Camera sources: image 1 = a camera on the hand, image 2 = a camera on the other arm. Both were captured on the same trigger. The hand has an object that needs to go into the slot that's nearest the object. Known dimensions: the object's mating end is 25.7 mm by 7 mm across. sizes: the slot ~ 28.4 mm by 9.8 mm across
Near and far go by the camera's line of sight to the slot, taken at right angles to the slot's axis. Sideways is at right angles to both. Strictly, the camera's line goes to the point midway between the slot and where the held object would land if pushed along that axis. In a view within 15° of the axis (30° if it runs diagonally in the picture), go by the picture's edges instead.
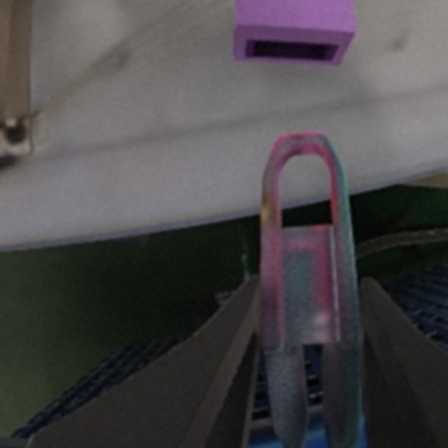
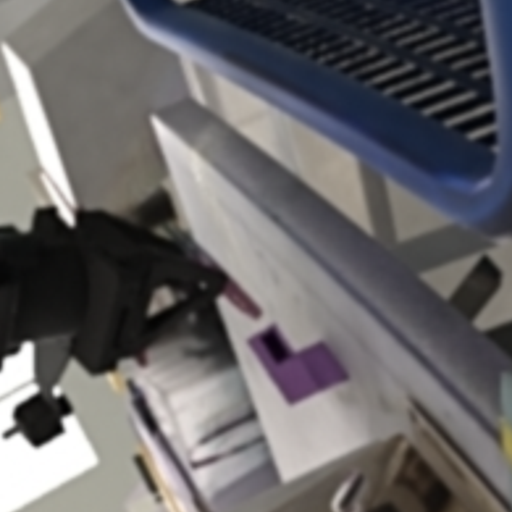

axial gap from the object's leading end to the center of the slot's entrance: 35.0 mm

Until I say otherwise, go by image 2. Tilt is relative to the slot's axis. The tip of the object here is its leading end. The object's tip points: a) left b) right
b
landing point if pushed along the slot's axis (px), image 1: (297, 50)

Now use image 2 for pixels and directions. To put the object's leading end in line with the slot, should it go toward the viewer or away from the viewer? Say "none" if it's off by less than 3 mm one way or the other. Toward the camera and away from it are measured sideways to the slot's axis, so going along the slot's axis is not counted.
none

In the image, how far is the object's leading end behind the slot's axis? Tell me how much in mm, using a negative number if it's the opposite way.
2.3
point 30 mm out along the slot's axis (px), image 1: (295, 123)
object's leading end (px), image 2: (253, 313)

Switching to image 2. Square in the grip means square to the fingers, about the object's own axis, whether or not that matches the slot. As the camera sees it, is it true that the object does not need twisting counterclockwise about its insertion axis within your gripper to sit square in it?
Yes

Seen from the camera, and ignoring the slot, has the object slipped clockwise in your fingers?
No
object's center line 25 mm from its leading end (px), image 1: (305, 208)
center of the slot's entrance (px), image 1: (291, 50)
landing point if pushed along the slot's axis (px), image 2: (273, 344)
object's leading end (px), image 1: (302, 137)

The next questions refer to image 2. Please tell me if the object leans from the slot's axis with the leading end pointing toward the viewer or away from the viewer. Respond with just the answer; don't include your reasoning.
away
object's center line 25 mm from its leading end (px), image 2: (234, 294)
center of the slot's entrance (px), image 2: (275, 346)

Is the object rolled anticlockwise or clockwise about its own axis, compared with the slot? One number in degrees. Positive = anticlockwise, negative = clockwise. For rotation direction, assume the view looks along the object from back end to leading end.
18
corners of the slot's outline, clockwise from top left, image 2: (261, 338), (273, 330), (289, 354), (276, 362)
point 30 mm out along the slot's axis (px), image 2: (258, 320)

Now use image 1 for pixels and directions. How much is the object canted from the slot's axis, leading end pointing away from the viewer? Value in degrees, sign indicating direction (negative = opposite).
8
